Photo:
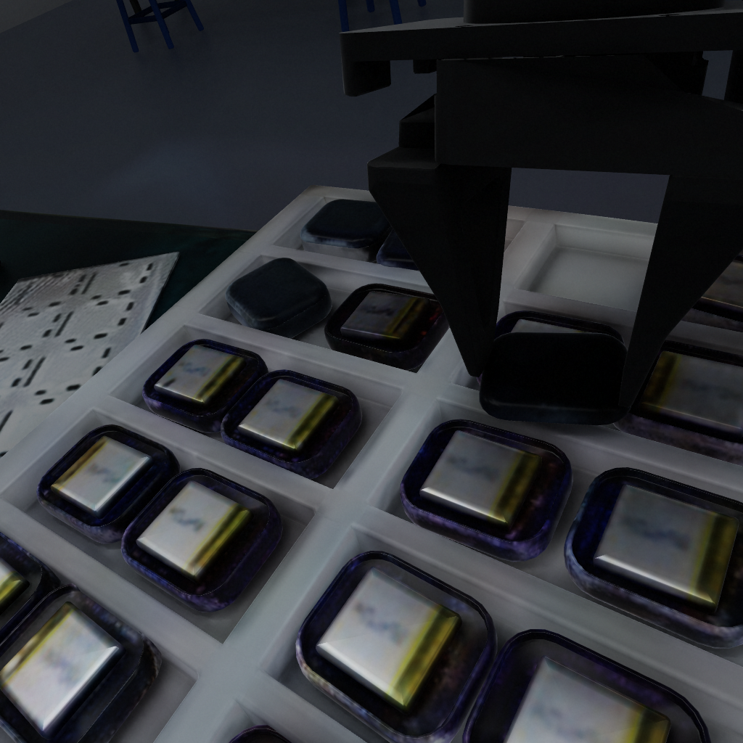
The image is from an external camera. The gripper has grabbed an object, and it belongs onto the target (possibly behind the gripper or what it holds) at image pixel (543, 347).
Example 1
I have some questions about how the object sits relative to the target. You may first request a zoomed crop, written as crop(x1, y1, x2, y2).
crop(430, 330, 730, 630)
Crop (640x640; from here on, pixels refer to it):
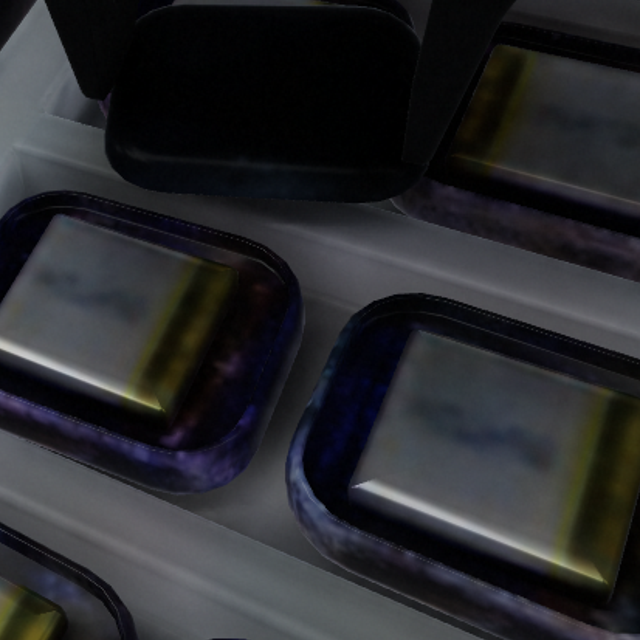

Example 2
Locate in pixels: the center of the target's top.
(242, 37)

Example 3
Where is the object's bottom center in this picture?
(263, 99)

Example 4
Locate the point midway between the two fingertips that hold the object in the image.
(255, 110)

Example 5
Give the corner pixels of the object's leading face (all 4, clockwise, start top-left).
(124, 10), (423, 13), (433, 208), (95, 190)

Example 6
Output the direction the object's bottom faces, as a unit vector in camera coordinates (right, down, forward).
[0.21, 0.68, 0.70]

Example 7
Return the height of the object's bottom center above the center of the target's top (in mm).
4.5

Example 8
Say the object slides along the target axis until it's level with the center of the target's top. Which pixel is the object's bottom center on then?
(264, 119)

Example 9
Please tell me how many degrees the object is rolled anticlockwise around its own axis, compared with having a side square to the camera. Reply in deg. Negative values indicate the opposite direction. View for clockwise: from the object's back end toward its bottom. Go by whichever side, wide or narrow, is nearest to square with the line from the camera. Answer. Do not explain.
-2.1

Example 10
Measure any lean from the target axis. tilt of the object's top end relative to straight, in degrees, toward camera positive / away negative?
+1.9°

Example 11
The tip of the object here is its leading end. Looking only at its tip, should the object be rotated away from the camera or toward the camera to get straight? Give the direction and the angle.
Toward the camera, 1.9°

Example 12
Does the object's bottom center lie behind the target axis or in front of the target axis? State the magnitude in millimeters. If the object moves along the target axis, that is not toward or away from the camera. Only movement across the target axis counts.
18.9 mm in front

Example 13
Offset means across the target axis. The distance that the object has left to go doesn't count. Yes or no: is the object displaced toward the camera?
Yes

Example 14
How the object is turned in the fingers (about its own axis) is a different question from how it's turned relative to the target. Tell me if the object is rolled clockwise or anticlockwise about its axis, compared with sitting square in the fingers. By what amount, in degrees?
11.4° anticlockwise

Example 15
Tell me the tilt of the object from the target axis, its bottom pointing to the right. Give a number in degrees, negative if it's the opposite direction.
-0.7

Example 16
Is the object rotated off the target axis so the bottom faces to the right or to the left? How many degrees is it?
0.7° left

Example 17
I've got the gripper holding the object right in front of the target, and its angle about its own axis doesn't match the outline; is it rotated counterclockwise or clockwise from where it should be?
It's rotated 18.0° counterclockwise from where it should be.
